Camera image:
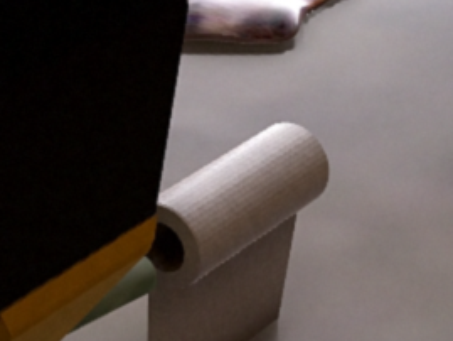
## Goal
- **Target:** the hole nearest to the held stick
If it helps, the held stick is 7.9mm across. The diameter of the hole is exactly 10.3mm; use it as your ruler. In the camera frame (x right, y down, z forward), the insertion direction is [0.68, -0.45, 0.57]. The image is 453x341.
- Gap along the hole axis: 7.9 mm
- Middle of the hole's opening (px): (162, 247)
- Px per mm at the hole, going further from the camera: 3.7
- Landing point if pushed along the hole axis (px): (166, 256)
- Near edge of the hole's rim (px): (178, 236)
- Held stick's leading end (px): (140, 273)
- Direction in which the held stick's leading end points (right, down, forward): [0.69, -0.36, 0.62]
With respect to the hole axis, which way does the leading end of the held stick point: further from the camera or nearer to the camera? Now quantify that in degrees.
4° further
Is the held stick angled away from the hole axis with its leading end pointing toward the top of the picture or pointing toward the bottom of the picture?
Down
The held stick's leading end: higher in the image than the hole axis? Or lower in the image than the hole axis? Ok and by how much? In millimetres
1.9 mm lower
